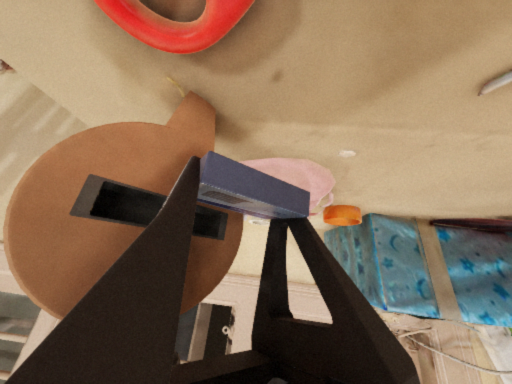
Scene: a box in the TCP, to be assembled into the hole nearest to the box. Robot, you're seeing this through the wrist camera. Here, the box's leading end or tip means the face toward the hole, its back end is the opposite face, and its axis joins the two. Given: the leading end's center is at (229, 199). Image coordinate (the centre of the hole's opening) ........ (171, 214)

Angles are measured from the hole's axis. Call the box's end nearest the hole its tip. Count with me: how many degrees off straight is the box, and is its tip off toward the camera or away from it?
12.2 degrees, away from the camera.
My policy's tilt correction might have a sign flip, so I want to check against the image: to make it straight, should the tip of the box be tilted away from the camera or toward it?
The tip should be tilted toward the camera.
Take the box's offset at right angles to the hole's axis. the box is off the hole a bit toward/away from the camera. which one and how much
away, 30.8 mm
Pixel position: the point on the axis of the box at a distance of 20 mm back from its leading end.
(246, 192)
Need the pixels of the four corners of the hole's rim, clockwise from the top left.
(103, 180), (221, 213), (217, 237), (88, 215)
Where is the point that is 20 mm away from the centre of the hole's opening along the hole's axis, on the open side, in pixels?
(188, 209)
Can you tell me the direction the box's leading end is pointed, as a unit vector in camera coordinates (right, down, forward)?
[-0.53, 0.18, 0.83]
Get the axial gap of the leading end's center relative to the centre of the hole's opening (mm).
6.8
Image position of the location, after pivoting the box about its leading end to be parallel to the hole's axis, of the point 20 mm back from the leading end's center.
(253, 192)
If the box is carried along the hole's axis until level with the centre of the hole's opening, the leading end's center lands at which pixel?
(223, 200)
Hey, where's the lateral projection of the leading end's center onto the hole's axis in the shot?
(176, 212)
